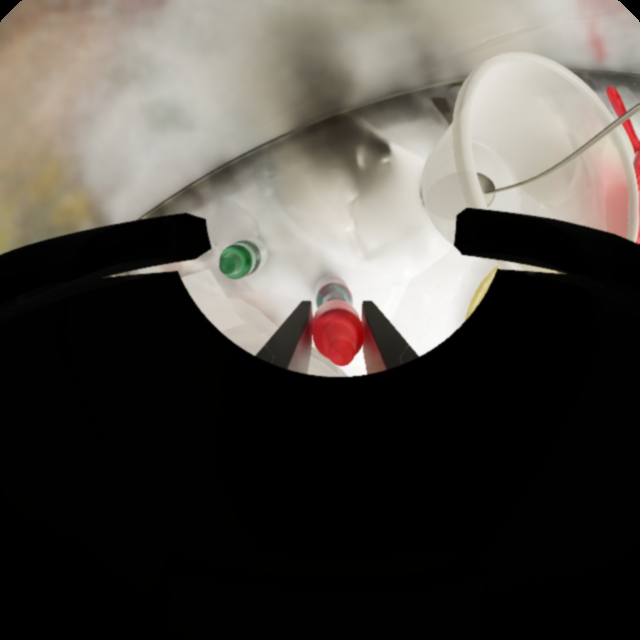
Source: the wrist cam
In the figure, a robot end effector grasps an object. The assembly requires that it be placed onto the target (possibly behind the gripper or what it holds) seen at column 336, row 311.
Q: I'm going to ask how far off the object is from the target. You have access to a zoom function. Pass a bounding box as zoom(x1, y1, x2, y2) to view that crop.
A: zoom(250, 260, 390, 400)
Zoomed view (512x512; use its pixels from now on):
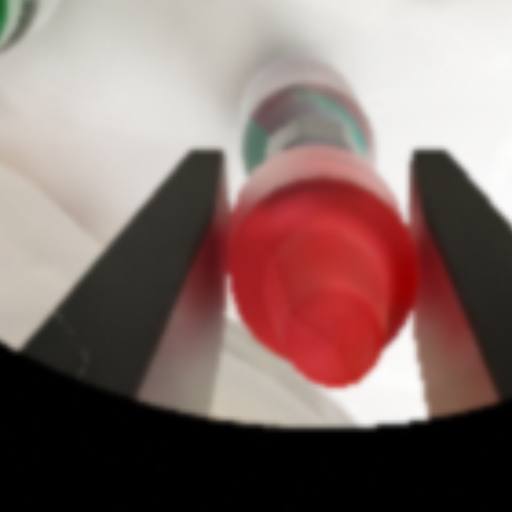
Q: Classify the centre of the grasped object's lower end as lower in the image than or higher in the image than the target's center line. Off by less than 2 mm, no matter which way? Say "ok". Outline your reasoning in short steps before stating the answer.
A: Leading end at (317, 233), target at (314, 186)
Gap along the axis ≈ 39.0 mm
Pushed straight on, it lands at (309, 154)
Its miss has a component of 32.2 px up in the image
Scale that way ≈ 6.37 px/mm
Offset = 32.2 / 6.37 = 5.1 mm
Answer: higher
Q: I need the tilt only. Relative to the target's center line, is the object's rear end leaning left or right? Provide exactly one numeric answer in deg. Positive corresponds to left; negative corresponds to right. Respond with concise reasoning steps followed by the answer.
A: Leading end at (317, 233)
30 mm back along its center line: (320, 328)
If it were straight, that would be at (326, 334)
The difference has a component of 6.0 px left
At about 10.9 px/mm, that's 6.0 / 10.9 = 0.6 mm
Its rear end leans asin(0.6 / 30) = 1° that way, so its leading end points right
Answer: 1
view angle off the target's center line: 16 deg
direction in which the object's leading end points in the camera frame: [0.04, -0.28, 0.96]
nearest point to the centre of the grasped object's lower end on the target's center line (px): (323, 274)
